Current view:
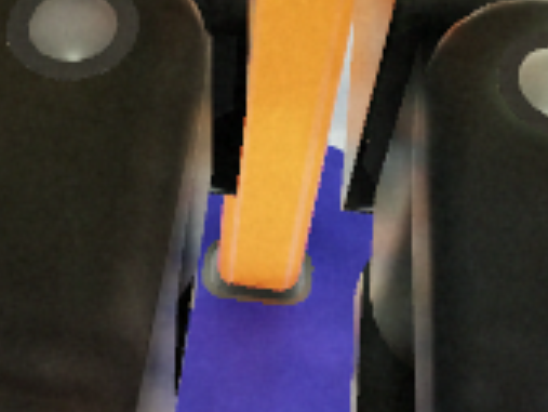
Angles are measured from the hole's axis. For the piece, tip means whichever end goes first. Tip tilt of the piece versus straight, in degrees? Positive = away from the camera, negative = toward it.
+4.7°
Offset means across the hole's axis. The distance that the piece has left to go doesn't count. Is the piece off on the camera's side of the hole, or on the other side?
the camera's side
